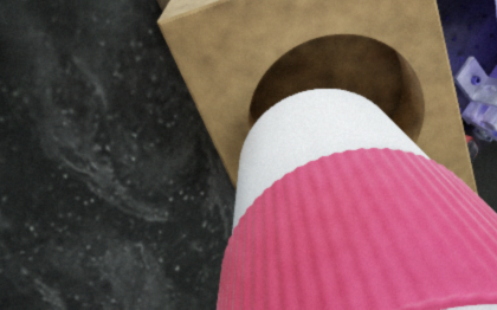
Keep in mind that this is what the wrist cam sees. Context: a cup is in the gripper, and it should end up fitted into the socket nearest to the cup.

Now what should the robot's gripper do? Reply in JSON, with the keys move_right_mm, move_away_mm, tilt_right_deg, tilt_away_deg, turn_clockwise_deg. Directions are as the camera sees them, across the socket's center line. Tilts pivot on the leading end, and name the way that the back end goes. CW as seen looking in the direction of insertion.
{"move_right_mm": 12.7, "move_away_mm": -15.0, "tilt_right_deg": -2, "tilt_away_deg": 3, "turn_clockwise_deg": 0}
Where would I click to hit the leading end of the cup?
[320, 162]
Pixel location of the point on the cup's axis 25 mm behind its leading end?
[332, 195]
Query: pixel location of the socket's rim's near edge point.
[312, 39]
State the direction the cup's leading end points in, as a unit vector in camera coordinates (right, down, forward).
[-0.15, -0.31, 0.94]
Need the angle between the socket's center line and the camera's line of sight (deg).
29
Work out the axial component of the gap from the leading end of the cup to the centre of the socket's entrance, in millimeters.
2.8
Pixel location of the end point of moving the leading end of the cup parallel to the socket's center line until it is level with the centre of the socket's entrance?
[319, 159]
